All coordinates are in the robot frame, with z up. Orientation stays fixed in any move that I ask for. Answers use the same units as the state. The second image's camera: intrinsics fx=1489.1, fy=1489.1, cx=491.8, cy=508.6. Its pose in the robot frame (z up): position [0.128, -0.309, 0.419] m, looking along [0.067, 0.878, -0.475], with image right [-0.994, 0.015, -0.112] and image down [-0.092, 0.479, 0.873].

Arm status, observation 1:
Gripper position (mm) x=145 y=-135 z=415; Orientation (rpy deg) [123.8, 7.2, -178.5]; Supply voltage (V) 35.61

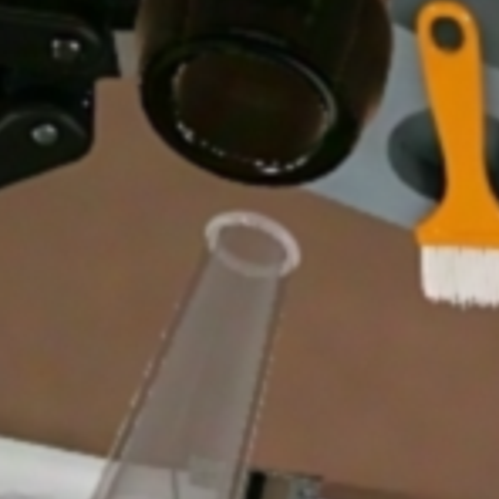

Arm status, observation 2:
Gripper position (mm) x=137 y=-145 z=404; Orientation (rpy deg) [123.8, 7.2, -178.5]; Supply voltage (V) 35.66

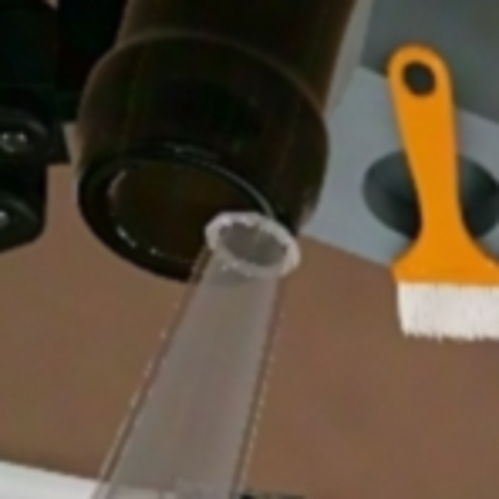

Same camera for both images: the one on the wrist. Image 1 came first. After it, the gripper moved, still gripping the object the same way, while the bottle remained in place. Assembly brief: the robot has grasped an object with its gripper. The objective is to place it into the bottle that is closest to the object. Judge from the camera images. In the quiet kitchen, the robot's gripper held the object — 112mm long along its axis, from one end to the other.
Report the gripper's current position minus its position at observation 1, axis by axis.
x=-8 y=-10 z=-11
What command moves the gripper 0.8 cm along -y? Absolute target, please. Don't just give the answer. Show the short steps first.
Now at x=137 y=-145 z=404
Move by x=0 y=-8 z=0
x: 137 + 0 = 137
y: -145 - 8 = -153
z: 404 + 0 = 404
=> x=137 y=-153 z=404
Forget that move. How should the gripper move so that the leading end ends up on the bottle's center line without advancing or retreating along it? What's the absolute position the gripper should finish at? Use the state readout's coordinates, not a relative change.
x=146 y=-146 z=404
